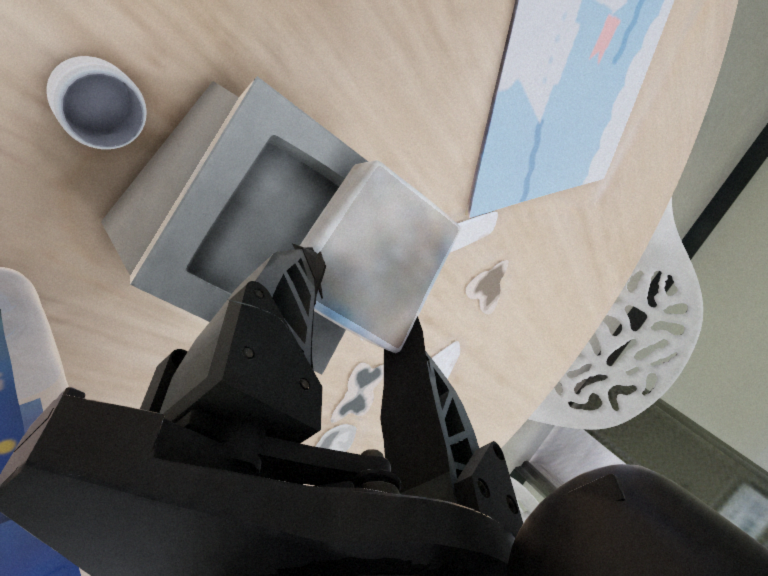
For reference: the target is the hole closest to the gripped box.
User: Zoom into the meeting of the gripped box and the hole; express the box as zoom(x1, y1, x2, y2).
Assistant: zoom(80, 0, 550, 470)
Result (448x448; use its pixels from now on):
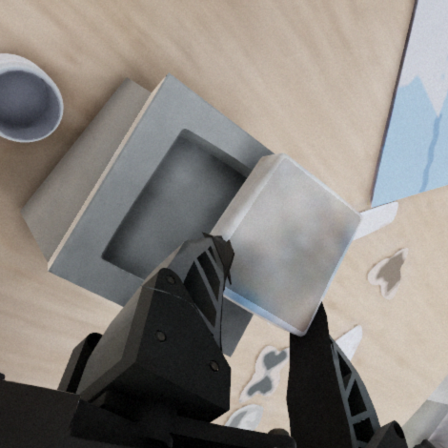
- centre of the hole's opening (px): (198, 222)
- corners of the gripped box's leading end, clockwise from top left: (259, 149), (334, 217), (273, 329), (184, 271)
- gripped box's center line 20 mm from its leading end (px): (291, 243)
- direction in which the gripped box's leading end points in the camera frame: [-0.54, -0.09, 0.83]
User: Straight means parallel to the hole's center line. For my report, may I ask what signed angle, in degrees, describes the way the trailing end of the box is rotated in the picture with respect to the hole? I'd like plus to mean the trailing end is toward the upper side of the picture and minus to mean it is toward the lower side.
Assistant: +2°
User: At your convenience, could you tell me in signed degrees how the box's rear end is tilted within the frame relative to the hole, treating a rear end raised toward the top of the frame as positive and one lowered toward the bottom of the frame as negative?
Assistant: +2°
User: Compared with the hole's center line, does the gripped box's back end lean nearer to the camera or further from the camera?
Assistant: further
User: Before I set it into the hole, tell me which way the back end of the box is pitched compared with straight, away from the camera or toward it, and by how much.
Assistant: Away from the camera by 5°
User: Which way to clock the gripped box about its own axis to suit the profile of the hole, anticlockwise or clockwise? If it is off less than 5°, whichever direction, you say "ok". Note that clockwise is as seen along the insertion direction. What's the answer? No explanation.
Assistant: ok
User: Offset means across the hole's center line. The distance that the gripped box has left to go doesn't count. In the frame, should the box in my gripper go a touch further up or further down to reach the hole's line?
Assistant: up
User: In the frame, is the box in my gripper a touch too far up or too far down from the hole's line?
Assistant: down
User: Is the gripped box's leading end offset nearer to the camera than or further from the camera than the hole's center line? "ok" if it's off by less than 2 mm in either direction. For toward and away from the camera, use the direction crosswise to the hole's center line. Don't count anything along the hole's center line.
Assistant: further
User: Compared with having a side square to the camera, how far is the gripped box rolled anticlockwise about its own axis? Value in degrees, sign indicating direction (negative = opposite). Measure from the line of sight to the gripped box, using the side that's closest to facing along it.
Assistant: -31
